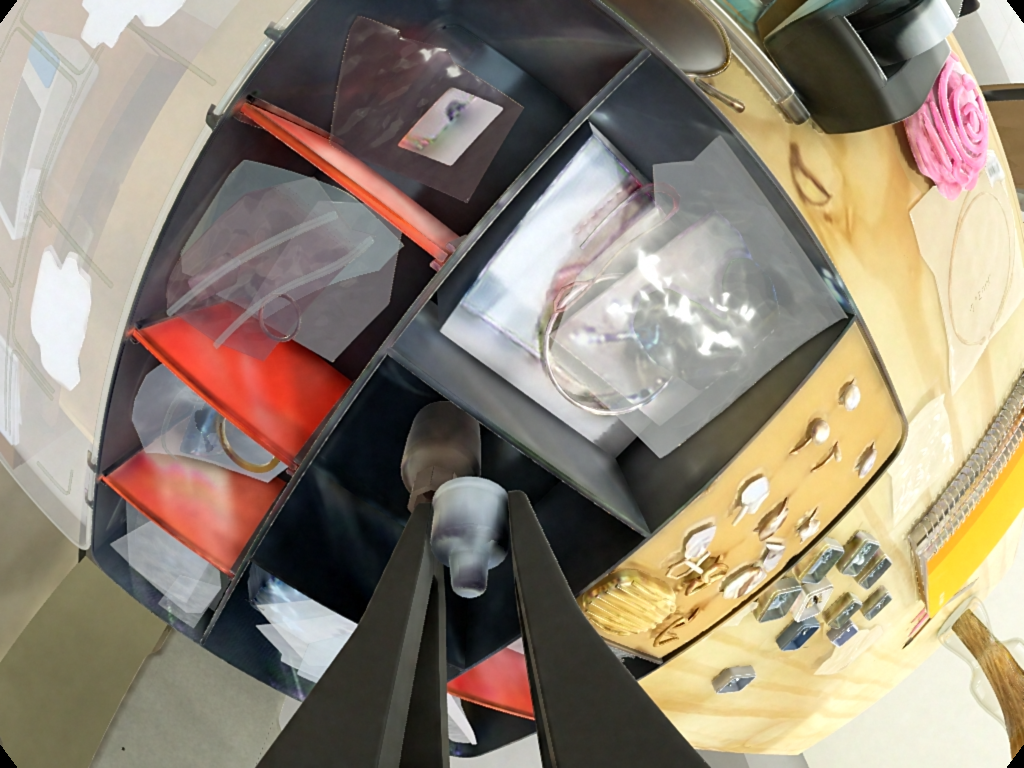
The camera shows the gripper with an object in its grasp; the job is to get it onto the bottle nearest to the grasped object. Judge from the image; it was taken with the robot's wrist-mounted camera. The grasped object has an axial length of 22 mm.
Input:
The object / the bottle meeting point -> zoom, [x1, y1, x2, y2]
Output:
[370, 380, 630, 640]
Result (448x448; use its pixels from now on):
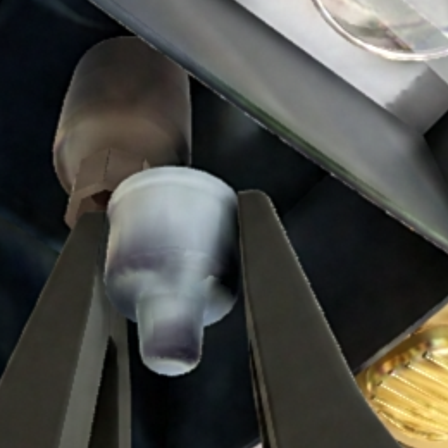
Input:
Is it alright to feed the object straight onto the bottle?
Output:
No. Tilt the object's rear end 12.0° toward the viewer, pivoting on its leading end. Shift the object 8.5 mm to the left and 7.5 mm away from the viewer. Then slide it straight on.
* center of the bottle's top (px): (110, 218)
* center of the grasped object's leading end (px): (176, 211)
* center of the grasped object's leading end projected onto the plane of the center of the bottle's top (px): (177, 182)
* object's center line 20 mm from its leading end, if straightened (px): (170, 327)
